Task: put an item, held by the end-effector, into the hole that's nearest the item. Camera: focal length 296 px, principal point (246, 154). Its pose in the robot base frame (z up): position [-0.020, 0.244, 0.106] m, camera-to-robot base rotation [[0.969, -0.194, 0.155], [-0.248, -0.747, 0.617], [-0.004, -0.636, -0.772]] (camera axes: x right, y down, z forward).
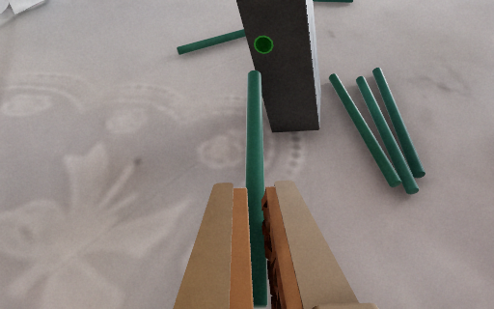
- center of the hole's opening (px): (263, 44)
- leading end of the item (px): (254, 75)
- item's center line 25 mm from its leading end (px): (254, 126)
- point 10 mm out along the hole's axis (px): (259, 59)
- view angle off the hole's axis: 31 degrees
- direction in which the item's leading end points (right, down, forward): [0.01, -0.79, 0.62]
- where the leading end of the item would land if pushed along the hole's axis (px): (259, 54)
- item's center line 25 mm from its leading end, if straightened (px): (241, 124)
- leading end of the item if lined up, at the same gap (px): (258, 65)
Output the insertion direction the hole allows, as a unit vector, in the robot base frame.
[0.41, 0.91, 0.00]
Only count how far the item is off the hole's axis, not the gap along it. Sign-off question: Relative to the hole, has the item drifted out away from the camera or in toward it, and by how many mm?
Out away from the camera, 4.5 mm
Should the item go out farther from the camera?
No
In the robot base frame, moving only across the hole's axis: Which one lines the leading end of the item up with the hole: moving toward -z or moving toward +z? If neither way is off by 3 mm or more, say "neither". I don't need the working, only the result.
+z
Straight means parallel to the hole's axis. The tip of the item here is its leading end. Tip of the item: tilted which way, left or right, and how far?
10° to the left
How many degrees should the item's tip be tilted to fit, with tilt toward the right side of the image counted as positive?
10°
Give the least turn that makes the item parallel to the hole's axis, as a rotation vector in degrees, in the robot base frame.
[-1, 1, -10]
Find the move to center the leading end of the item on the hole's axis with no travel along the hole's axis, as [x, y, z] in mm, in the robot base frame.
[1.2, -0.6, 4.3]
